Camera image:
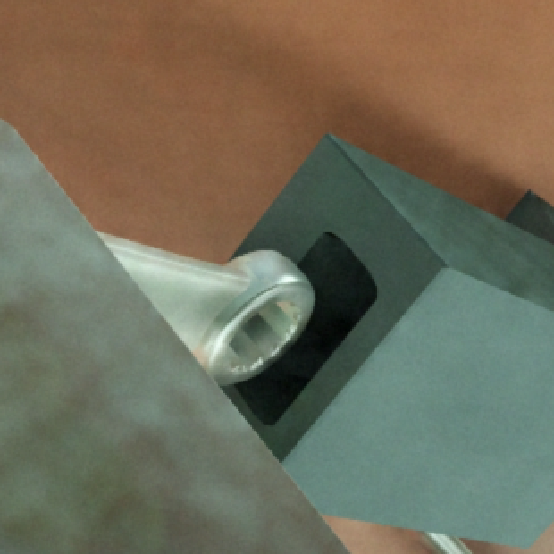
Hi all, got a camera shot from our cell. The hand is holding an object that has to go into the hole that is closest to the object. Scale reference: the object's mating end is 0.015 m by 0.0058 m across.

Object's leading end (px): [281, 327]
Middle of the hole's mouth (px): [298, 328]
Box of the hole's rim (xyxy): [219, 223, 384, 434]
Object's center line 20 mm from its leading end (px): [178, 301]
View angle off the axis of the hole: 43°
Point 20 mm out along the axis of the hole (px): [165, 286]
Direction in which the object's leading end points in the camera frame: [0.49, 0.17, 0.86]
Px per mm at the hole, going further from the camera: 6.7
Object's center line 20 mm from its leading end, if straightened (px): [146, 284]
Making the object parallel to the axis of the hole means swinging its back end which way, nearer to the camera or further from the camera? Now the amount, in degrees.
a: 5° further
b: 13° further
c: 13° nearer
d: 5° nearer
b
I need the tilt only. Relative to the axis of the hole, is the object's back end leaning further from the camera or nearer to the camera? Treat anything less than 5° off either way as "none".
Nearer
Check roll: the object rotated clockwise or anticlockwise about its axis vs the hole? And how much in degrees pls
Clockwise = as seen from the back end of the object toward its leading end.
Anticlockwise, 1°
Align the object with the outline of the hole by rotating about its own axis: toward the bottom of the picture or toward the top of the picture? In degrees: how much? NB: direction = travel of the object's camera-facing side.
Down, 1°
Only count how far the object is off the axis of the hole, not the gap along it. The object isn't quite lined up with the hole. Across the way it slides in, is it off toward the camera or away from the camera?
away
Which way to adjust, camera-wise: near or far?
Near.
